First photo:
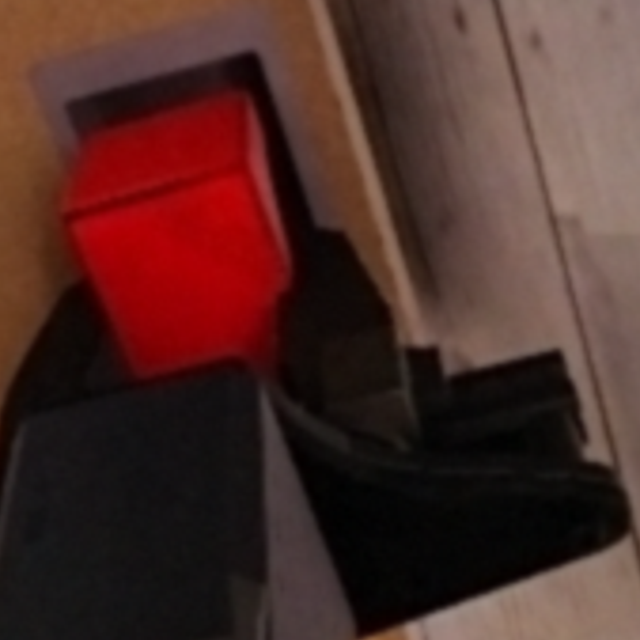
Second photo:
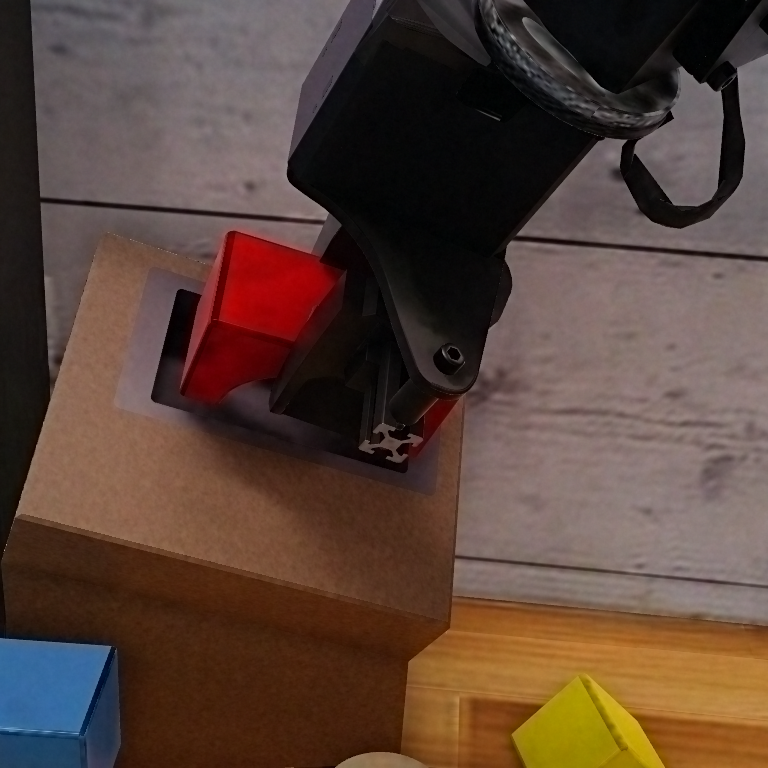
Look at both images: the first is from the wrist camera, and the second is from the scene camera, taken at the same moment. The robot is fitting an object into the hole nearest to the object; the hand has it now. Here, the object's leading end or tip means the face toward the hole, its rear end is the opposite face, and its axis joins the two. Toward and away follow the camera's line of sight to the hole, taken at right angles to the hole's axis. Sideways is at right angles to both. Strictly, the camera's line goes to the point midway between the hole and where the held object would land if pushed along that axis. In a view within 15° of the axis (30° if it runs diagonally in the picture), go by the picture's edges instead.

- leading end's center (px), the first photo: (221, 264)
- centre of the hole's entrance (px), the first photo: (219, 241)
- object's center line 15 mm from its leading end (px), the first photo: (219, 308)
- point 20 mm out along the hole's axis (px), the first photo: (209, 302)
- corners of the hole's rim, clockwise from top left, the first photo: (62, 102), (256, 48), (362, 368), (187, 407)
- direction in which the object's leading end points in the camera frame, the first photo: [0.00, -0.40, 0.92]
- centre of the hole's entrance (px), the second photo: (291, 380)
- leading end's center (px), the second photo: (306, 380)
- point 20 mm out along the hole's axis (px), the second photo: (318, 338)
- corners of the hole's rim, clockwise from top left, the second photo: (177, 287), (417, 362), (407, 474), (149, 400)
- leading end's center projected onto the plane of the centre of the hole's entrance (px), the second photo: (303, 385)
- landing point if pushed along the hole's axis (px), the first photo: (222, 256)

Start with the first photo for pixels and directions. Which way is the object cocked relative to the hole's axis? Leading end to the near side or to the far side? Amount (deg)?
3 degrees to the far side

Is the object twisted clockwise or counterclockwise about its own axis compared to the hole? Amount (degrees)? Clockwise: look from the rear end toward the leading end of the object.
0 degrees

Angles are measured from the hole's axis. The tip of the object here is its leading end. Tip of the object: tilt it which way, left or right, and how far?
3° to the right

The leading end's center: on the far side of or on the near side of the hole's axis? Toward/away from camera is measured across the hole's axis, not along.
far side

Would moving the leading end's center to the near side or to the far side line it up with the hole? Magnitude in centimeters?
0.3 cm to the near side

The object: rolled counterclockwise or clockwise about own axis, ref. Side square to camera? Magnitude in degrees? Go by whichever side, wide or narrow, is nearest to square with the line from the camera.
21 degrees counterclockwise

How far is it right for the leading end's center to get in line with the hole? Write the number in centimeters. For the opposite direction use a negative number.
-0.1

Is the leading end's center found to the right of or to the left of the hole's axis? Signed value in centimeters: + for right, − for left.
0.1

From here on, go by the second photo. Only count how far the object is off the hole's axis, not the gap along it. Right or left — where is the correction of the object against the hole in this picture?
Left

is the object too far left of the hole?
no
